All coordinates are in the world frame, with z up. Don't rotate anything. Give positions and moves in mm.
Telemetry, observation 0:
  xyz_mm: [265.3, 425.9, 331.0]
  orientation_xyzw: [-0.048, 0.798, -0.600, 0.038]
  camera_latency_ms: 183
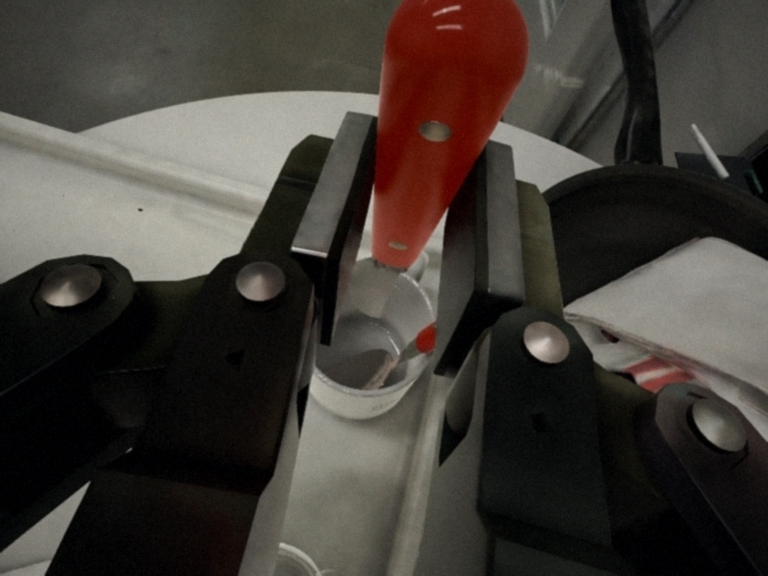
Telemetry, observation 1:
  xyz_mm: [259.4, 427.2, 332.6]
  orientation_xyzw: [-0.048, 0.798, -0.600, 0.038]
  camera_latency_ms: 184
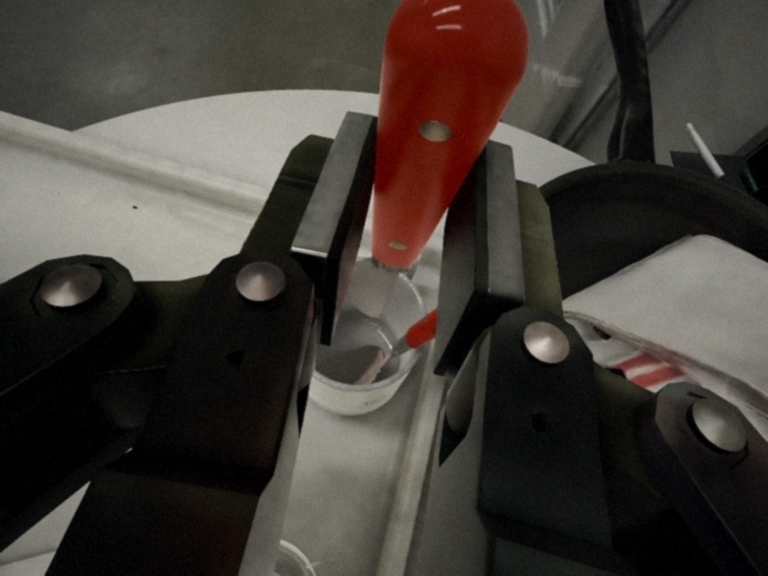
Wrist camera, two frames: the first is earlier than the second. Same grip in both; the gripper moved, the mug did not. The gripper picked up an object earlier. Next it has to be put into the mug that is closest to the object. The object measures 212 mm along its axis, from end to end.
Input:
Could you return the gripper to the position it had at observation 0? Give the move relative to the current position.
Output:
[5.9, -1.3, -1.6]
